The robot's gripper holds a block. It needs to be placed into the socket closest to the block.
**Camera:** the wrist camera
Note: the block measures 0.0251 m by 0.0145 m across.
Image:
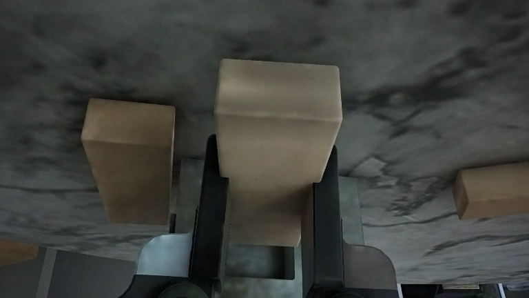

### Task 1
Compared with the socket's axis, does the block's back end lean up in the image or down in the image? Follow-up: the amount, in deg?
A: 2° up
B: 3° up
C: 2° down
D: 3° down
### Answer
B
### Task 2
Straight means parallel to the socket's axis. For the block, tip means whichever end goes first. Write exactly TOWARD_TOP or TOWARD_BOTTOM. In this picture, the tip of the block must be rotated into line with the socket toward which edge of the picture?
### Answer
TOWARD_TOP
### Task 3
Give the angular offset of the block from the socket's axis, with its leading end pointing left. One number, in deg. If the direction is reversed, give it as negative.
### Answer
-10
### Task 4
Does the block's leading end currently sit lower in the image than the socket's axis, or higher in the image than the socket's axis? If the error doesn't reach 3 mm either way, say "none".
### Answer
Higher
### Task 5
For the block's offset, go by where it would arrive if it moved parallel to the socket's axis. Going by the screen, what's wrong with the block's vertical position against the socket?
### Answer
It's high
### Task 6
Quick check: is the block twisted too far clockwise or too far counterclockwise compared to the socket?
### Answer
clockwise
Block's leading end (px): [262, 225]
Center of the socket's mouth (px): [255, 251]
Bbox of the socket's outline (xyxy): [213, 223, 294, 280]
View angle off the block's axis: 22°
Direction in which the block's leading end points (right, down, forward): [-0.05, 0.53, 0.85]
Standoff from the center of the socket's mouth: 7.0 mm
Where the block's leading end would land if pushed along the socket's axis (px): [258, 231]
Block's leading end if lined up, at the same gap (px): [259, 246]
